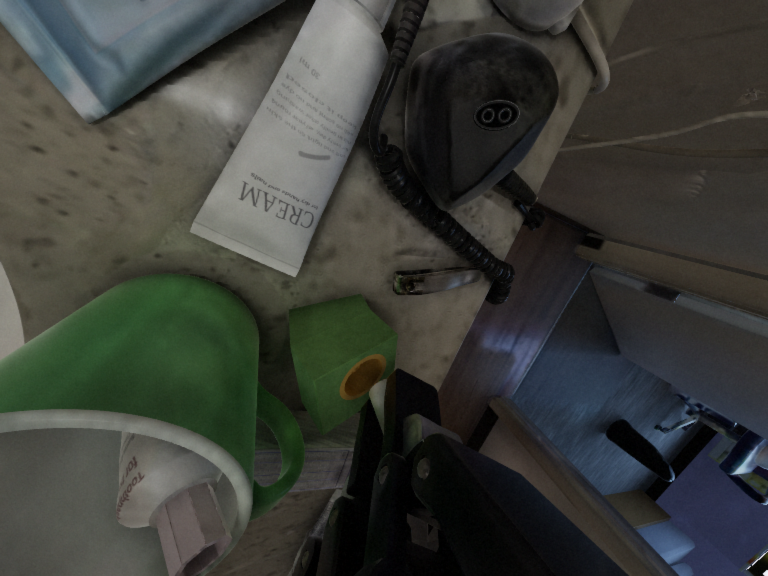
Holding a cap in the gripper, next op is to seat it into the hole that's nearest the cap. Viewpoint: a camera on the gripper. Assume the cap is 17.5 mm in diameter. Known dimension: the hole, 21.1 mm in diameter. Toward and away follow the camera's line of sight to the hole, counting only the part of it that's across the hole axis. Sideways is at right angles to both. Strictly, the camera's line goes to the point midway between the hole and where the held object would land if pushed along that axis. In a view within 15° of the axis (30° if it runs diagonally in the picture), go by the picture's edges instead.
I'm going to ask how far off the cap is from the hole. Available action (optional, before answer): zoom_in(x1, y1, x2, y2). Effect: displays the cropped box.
zoom_in(320, 310, 430, 420)
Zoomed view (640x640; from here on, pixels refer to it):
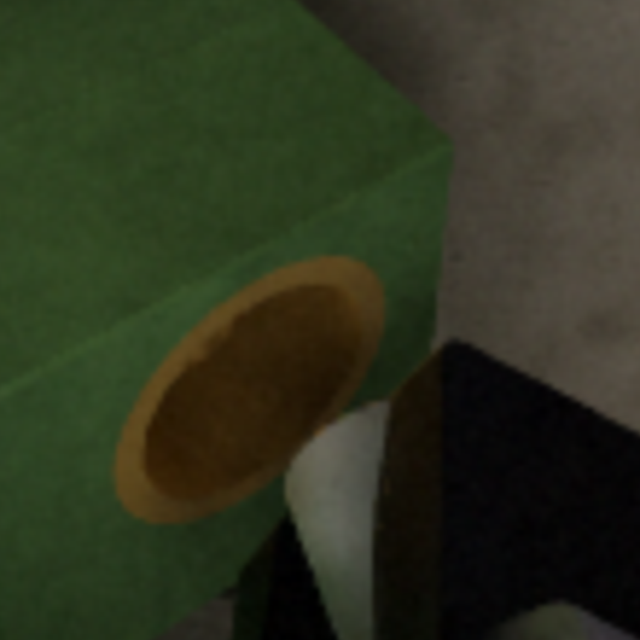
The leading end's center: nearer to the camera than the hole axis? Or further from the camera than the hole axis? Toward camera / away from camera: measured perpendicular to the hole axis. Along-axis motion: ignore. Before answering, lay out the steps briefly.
Leading end at [390, 451], hole at [256, 392]
Gap along the axis ≈ 9.7 mm
Pushed straight in, it lands at [315, 367]
Its miss has a component of 22.6 px further from the camera
Scale that way ≈ 6.21 px/mm
Offset = 22.6 / 6.21 = 3.6 mm
So: Further
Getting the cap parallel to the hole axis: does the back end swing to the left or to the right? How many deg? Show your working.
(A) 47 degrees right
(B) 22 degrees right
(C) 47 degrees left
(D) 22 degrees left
Leading end at [390, 451]
10 mm back along its center line: [431, 574]
If it were straight, that would be at [476, 547]
The difference has a component of 52.0 px to the left
At about 14.17 px/mm, that's 52.0 / 14.17 = 3.7 mm
Its back end leans asin(3.7 / 10) = 22° that way, so its leading end points to the right
So: B
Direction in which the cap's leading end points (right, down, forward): [-0.29, -0.64, 0.71]
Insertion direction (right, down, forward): [-0.62, -0.48, 0.62]
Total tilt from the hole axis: 22 degrees
